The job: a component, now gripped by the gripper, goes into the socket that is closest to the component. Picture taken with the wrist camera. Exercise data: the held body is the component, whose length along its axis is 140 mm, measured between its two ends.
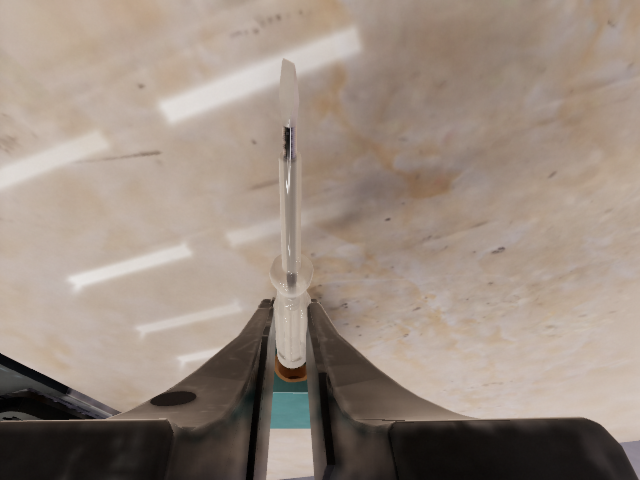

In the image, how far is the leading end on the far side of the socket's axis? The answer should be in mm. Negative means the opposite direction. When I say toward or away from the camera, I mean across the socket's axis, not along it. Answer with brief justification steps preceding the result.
Leading end at [292, 358], socket at [293, 363]
Gap along the axis ≈ 1.2 mm
Pushed straight in, it lands at [293, 359]
Its miss has a component of 4.1 px away from the camera
Scale that way ≈ 1.98 px/mm
Offset = 4.1 / 1.98 = 2.1 mm
Final answer: 2.1
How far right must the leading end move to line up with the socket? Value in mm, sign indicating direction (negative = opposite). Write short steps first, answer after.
Leading end at [292, 358], socket at [293, 363]
Gap along the axis ≈ 1.2 mm
Pushed straight in, it lands at [293, 359]
Its miss has a component of 0.8 px left
Scale that way ≈ 2.11 px/mm
Offset = 0.8 / 2.11 = 0.4 mm
Final answer: 0.4
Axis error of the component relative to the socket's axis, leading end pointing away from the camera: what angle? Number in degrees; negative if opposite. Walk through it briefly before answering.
If it were straight, the component would be seen about 27° from end-on
It's seen about 22° from end-on
Its back end leans 27 - 22 = 5° towards the camera, so its leading end points away from the camera
Final answer: 5
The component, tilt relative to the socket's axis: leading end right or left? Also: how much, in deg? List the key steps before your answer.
Leading end at [292, 358]
50 mm back along its center line: [292, 305]
If it were straight, that would be at [290, 296]
The difference has a component of 0.9 px right
At about 2.67 px/mm, that's 0.9 / 2.67 = 0.3 mm
Its back end leans asin(0.3 / 50) = 0° that way
Final answer: 0°
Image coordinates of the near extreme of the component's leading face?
[293, 371]
